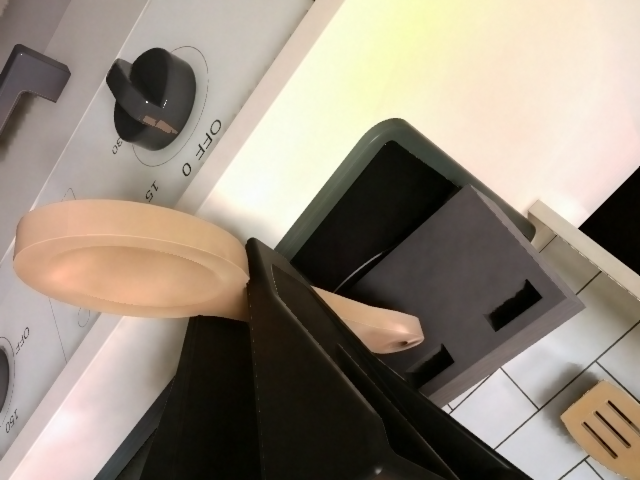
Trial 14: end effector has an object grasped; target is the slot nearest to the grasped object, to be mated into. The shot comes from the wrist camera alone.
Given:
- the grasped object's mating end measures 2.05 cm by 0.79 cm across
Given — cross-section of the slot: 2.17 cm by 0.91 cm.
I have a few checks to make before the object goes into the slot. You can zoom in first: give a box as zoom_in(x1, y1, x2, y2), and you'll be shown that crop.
zoom_in(290, 230, 490, 430)
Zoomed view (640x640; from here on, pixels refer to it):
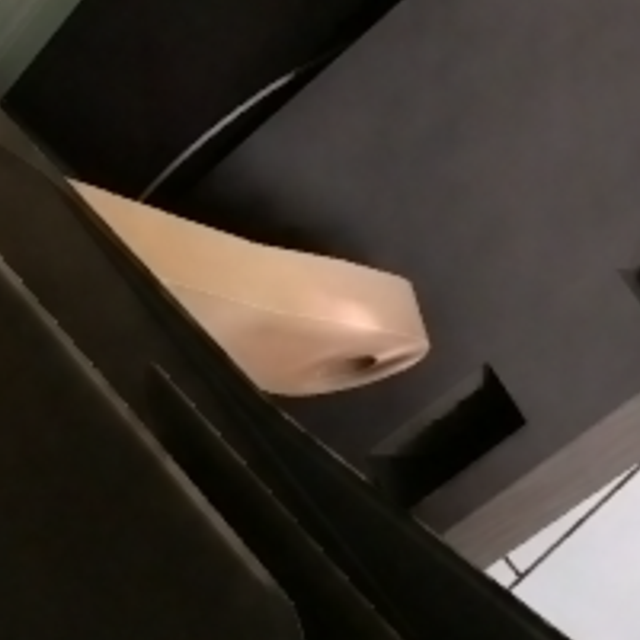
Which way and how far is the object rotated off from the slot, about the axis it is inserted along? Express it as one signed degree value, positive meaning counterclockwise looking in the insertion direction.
-15.1°
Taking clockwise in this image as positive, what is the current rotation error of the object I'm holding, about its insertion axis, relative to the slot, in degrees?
+15.1°
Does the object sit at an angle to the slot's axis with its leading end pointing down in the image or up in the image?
down
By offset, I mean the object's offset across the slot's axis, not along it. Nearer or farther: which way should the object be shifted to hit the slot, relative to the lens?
Nearer
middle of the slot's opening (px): (442, 439)
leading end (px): (377, 347)
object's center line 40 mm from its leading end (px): (205, 298)
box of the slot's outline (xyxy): [363, 361, 527, 516]
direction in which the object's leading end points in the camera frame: [0.60, 0.28, 0.75]
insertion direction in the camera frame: [0.62, 0.20, 0.76]
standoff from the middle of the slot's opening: 8.2 mm
